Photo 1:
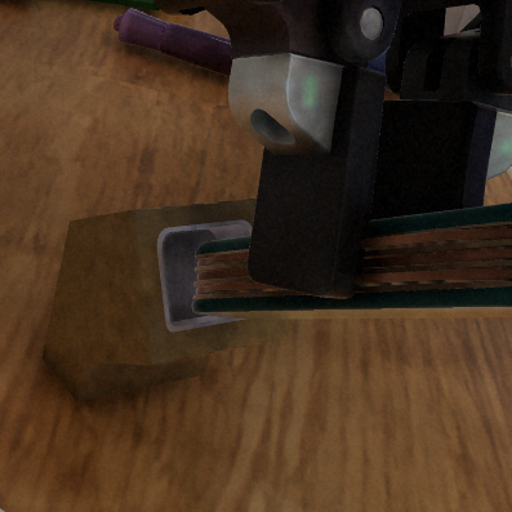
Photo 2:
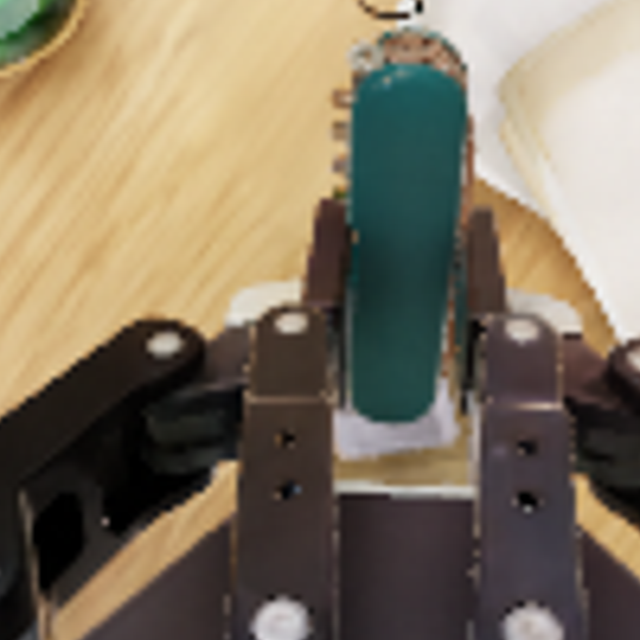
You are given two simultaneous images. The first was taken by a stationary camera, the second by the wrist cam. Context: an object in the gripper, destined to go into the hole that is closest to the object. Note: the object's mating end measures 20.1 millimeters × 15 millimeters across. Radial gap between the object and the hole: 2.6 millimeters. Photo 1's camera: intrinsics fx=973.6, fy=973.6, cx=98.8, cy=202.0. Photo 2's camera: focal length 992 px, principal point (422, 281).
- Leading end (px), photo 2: (391, 403)
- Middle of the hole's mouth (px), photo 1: (211, 273)
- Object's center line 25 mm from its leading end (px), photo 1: (289, 277)

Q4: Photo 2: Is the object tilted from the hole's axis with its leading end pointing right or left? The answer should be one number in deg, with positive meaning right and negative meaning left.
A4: -1
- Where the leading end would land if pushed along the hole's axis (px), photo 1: (210, 282)

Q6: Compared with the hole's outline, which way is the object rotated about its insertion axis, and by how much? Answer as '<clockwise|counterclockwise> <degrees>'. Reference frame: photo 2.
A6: clockwise 12
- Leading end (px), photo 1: (212, 282)
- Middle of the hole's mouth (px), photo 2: (390, 412)
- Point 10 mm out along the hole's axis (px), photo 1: (241, 271)
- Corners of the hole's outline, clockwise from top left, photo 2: (328, 386), (436, 371), (455, 440), (340, 457)
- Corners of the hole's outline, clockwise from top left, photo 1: (159, 233), (249, 223), (261, 311), (171, 327)
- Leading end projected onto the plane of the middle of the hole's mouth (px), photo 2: (391, 405)

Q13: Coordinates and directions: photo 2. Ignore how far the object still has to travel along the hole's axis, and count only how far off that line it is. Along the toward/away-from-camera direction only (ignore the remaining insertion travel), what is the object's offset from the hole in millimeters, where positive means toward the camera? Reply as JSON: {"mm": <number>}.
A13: {"mm": -2.0}

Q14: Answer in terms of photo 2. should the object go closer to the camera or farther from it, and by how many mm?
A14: closer to the camera, 2.0 mm
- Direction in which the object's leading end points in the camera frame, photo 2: [-0.05, 0.72, 0.70]
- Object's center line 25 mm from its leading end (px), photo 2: (395, 327)
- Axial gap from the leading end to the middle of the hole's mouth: 0.7 mm
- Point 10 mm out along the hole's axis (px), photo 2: (390, 383)

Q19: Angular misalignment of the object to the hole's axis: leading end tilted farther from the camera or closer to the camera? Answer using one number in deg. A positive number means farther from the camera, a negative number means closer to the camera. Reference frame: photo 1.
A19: 1
